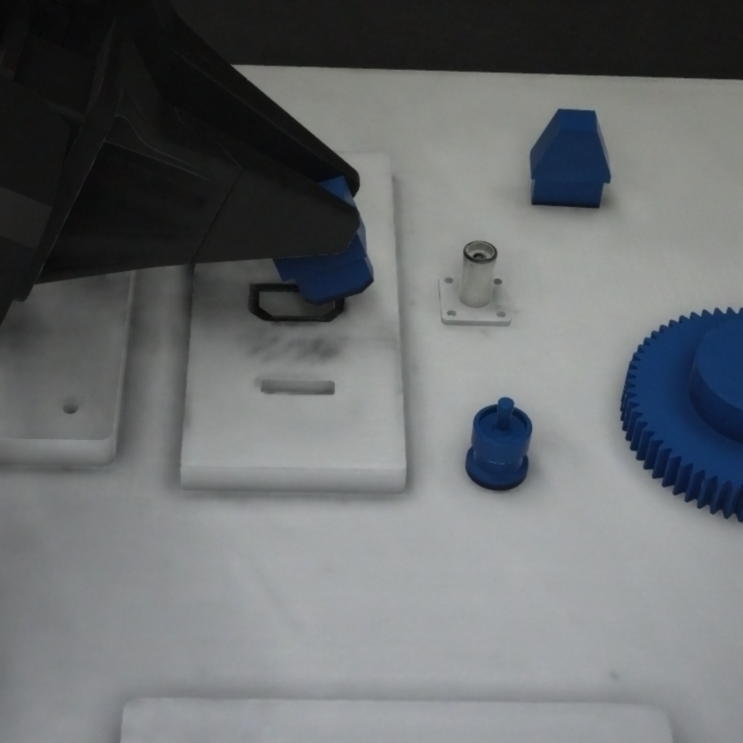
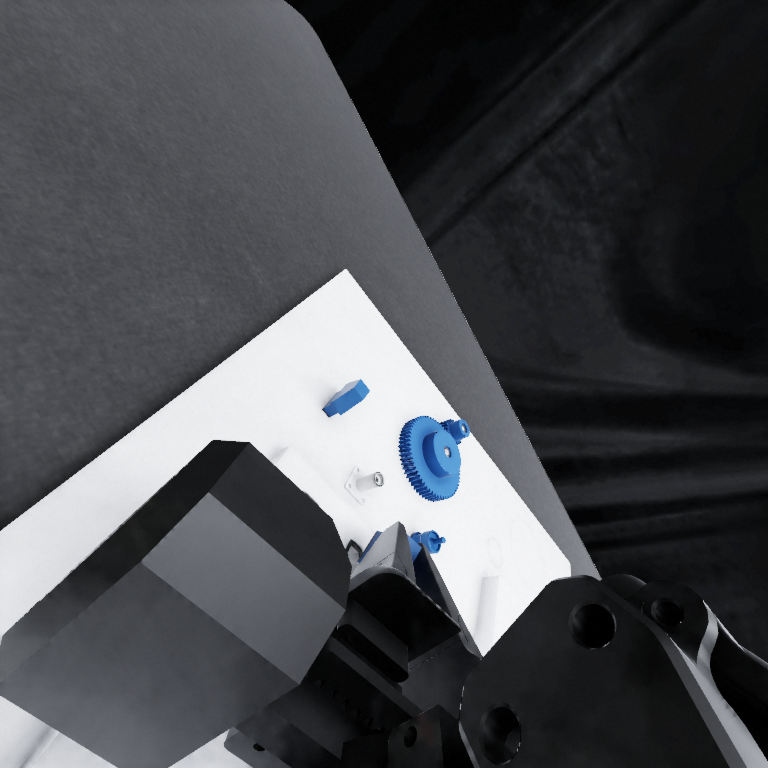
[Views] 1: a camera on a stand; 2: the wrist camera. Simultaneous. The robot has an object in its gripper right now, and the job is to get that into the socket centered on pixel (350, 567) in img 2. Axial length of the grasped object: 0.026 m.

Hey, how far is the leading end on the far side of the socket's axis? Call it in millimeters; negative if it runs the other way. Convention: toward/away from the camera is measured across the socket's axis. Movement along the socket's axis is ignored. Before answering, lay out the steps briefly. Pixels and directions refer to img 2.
Img 2: leading end at (372, 551), socket at (350, 567)
Img 1: leading end at (339, 288), socket at (296, 303)
Let g be the gap along the axis, d the offset away from img 2's camera, and s the offset downward in img 2
s ≈ -5.7 mm
In img 2 it looks 11.7 mm out along the axis: 0.67 g + 0.74 d + 0.02 s = 11.7
In img 1 it looks 3.8 mm out along the axis: 0.74 g - 0.51 d - 0.44 s = 3.8
Solving: g = 7.9 mm, d = 8.9 mm
Answer: +8.9
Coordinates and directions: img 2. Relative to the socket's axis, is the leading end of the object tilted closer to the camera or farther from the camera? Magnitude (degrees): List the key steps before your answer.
Leading end at (372, 551)
10 mm back along its center line: (382, 554)
If it were straight, that would be at (387, 548)
The difference has a component of 4.3 px closer to the camera
At about 1.41 px/mm, that's 4.3 / 1.41 = 3.0 mm
Its rear end leans asin(3.0 / 10) = 17° that way, so its leading end points farther from the camera
Answer: 17° farther
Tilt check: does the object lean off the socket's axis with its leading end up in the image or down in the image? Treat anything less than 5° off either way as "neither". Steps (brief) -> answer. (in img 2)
Leading end at (372, 551)
10 mm back along its center line: (382, 554)
If it were straight, that would be at (387, 548)
The difference has a component of 5.1 px down in the image
At about 2.28 px/mm, that's 5.1 / 2.28 = 2.2 mm
Its rear end leans asin(2.2 / 10) = 13° that way, so its leading end points up in the image
Answer: Up
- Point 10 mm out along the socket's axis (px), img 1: (297, 272)
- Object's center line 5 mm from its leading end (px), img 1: (332, 272)
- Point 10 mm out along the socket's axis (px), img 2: (364, 565)
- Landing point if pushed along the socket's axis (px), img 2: (361, 552)
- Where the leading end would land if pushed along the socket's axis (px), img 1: (337, 313)
